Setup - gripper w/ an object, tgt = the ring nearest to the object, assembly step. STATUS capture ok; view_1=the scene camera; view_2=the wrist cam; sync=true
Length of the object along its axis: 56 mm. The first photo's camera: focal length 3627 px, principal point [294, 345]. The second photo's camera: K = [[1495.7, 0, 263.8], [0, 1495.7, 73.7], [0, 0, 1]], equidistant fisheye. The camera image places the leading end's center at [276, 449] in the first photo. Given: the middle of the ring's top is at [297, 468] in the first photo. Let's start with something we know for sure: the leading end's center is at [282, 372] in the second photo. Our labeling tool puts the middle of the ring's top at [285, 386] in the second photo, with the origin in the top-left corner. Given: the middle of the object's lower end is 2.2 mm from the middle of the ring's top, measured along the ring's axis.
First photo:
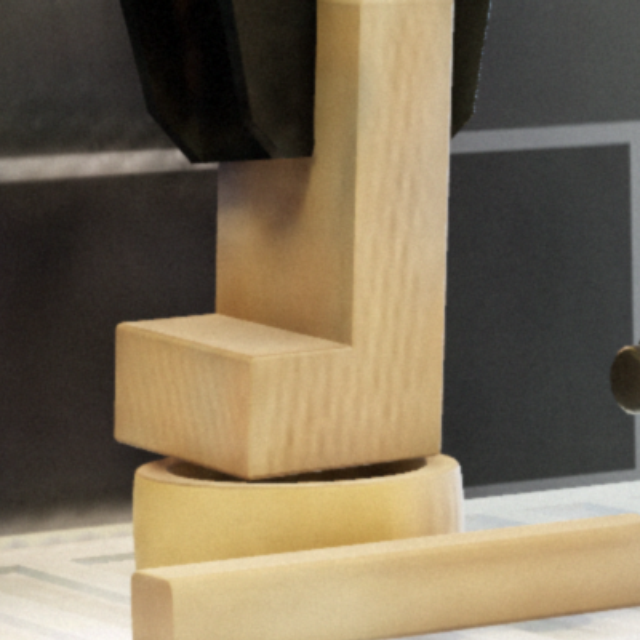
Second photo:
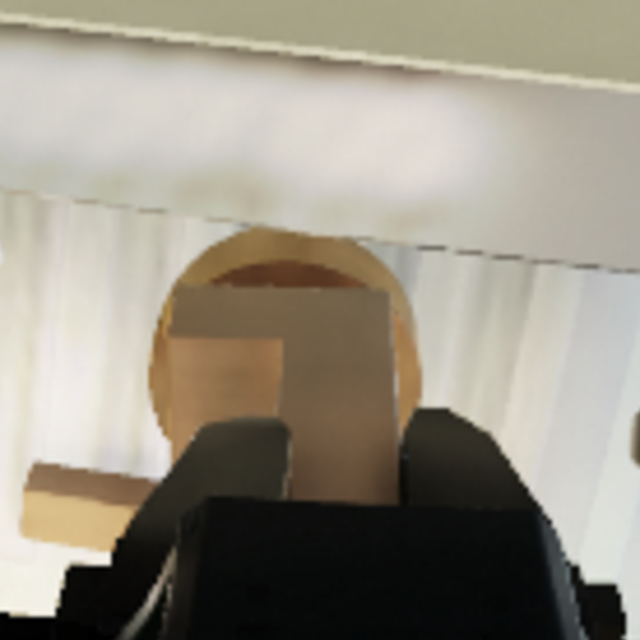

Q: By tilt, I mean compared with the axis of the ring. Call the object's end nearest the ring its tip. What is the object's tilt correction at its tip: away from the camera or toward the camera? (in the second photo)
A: The tip needs 5° away from the camera.
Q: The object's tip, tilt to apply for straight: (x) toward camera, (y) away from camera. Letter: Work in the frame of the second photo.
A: y
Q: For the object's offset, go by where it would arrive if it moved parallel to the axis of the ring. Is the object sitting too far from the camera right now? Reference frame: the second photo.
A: No
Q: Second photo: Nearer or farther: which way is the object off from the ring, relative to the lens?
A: Nearer
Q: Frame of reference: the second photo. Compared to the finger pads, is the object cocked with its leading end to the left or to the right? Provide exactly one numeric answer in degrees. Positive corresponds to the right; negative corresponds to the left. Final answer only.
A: 0
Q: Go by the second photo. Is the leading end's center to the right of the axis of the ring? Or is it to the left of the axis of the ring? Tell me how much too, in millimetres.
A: left, 1 mm
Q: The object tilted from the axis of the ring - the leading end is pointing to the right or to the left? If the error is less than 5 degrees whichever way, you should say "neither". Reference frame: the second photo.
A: neither
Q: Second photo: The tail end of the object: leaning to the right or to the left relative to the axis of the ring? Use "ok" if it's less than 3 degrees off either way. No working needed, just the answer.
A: ok
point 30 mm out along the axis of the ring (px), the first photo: [290, 223]
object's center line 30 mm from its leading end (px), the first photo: [281, 206]
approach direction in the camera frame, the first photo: [0.03, 1.00, 0.10]
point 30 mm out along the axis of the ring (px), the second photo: [279, 494]
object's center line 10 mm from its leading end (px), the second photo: [279, 410]
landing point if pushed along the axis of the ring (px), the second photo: [282, 365]
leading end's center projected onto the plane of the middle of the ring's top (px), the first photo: [277, 466]
